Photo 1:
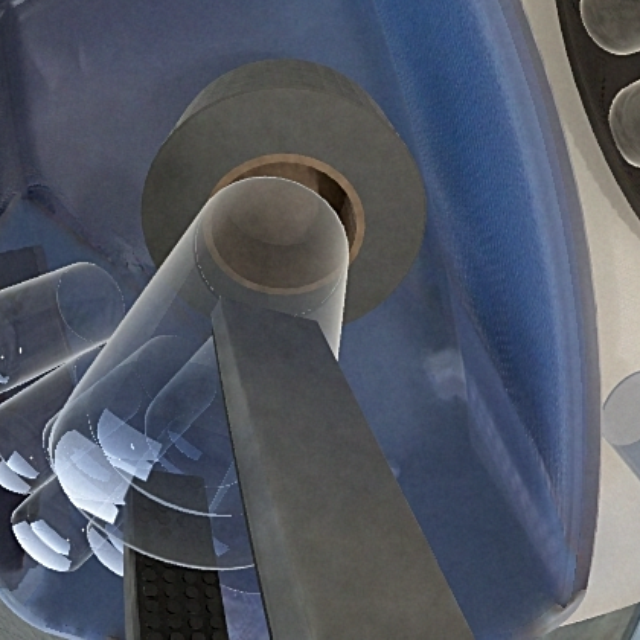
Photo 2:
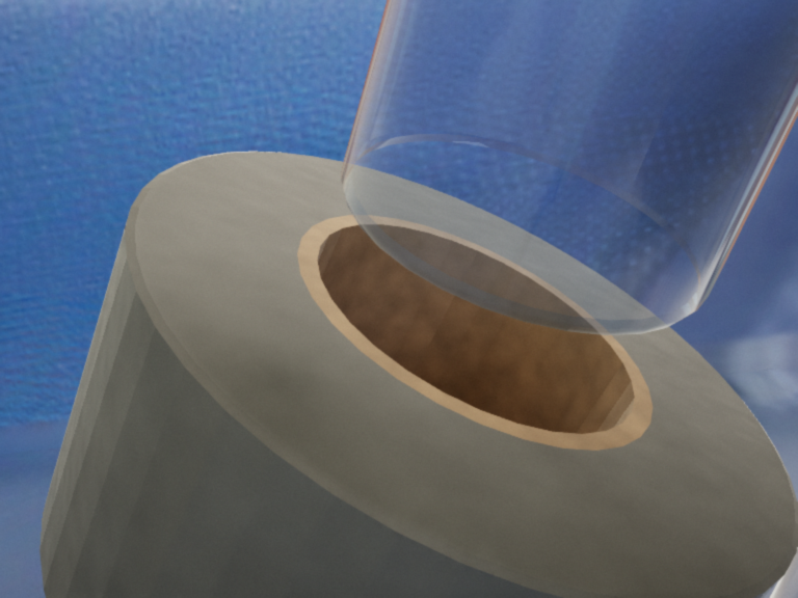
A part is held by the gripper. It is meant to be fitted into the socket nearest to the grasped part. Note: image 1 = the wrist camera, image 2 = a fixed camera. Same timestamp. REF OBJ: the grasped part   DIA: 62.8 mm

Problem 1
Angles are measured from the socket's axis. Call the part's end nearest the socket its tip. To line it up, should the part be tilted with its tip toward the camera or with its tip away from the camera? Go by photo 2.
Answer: Tilt it 9° with its tip toward the camera.

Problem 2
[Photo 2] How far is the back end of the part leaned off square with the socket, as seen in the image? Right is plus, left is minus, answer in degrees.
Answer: -7°

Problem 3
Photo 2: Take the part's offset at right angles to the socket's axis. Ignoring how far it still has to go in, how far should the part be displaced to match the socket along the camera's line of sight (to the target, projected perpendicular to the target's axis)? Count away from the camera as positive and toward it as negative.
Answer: +6.1 mm

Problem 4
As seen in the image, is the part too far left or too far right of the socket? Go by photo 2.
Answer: Too far left

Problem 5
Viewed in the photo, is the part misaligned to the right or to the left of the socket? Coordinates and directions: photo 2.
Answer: Left
